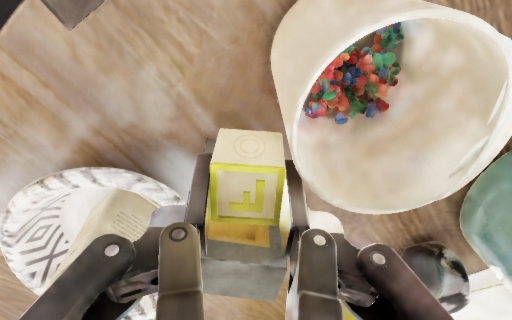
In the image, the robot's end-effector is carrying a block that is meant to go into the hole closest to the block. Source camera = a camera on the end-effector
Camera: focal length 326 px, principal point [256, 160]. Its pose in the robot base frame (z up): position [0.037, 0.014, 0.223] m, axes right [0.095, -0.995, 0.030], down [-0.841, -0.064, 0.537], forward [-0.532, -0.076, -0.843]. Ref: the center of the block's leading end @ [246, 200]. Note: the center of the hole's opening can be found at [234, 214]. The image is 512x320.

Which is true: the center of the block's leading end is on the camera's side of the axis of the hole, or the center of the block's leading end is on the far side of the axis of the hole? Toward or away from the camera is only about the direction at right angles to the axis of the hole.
camera's side
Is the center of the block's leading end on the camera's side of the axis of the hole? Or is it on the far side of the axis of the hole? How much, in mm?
camera's side, 10.6 mm
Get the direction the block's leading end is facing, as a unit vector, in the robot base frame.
[-1.00, -0.02, 0.01]
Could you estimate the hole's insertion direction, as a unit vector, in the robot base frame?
[-0.99, 0.12, 0.00]
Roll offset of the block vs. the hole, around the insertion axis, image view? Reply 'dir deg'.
cw 2
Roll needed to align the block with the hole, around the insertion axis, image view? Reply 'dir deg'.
ccw 2
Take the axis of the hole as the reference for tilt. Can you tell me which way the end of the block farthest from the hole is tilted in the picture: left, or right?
Left
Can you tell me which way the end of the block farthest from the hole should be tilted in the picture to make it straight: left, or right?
Right
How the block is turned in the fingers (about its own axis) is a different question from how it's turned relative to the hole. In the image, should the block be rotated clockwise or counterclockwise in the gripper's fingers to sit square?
counterclockwise
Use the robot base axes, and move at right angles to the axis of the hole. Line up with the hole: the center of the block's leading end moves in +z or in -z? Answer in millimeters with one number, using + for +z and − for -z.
-11.1
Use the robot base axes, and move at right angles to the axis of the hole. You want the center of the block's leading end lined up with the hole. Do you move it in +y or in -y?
+y
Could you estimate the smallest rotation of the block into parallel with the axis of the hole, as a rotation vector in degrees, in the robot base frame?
[0, -1, -8]
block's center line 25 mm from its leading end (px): [250, 154]
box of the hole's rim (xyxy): [201, 191, 263, 242]
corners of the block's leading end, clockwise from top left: [219, 179], [276, 183], [278, 226], [210, 221]
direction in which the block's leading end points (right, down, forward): [-0.07, 0.85, 0.52]
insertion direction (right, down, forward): [-0.22, 0.83, 0.52]
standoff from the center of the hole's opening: 19.3 mm
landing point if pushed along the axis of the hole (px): [238, 230]
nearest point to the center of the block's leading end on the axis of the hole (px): [241, 185]
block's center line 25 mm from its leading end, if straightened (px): [258, 155]
